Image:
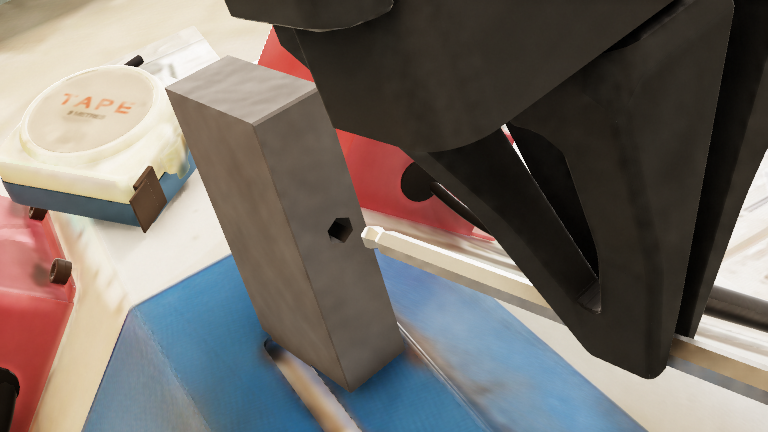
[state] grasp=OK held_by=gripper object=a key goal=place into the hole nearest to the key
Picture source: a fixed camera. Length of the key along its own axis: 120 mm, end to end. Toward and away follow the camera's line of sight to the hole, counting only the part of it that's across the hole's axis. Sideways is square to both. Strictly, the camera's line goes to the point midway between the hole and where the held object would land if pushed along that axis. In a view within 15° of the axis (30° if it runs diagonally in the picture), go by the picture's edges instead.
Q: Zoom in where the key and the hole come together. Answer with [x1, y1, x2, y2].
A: [280, 140, 460, 320]
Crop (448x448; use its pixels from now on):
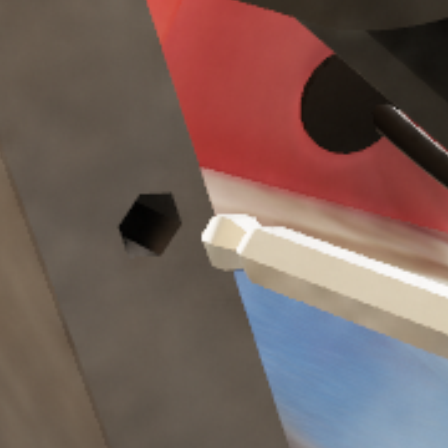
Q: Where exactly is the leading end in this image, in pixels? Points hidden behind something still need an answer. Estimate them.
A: (217, 236)
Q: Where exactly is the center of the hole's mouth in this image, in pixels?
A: (150, 225)
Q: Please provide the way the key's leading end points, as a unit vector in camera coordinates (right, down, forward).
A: [-0.59, -0.20, 0.78]
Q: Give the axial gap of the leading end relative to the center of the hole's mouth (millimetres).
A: 14.4
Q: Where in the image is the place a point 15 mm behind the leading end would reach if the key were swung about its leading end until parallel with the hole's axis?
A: (320, 286)
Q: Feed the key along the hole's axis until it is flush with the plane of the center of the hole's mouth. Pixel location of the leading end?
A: (127, 192)
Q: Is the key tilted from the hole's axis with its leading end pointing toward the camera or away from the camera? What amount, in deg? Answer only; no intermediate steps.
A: 3° away
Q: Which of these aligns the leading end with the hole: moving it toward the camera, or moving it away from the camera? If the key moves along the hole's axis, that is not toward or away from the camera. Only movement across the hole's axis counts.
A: Away
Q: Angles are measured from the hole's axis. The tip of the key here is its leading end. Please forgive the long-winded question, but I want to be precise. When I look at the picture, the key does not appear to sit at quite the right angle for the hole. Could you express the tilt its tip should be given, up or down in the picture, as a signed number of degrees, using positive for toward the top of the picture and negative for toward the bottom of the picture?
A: +3°
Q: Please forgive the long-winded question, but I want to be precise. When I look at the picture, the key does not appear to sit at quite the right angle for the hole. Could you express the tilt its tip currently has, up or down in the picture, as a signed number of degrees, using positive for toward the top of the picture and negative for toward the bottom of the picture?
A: -3°
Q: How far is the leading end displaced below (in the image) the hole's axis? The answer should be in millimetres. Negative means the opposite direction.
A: -1.9
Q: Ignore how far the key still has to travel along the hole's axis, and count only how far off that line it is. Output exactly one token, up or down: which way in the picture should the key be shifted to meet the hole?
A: down
